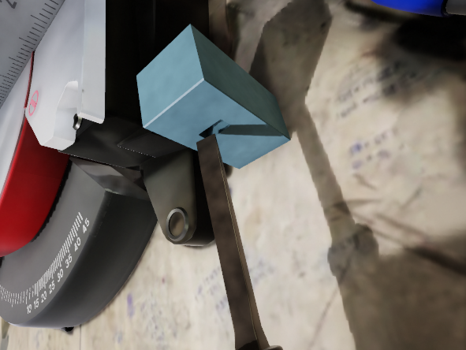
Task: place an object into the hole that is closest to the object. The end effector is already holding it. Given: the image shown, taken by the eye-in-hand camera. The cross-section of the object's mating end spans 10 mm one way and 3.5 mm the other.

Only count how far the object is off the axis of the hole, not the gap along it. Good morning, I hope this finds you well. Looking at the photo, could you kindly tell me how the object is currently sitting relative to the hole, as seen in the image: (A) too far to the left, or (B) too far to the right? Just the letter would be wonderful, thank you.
A
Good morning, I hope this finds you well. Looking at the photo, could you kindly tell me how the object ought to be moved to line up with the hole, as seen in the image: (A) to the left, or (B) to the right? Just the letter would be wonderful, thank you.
B
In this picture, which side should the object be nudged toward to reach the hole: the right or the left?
It should be nudged toward the right.
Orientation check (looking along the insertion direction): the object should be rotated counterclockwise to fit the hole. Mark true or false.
True
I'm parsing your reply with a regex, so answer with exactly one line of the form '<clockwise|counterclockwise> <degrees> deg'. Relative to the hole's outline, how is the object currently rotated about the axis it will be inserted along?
clockwise 12 deg
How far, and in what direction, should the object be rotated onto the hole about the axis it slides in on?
12 degrees counterclockwise
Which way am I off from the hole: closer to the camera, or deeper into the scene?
Closer to the camera.
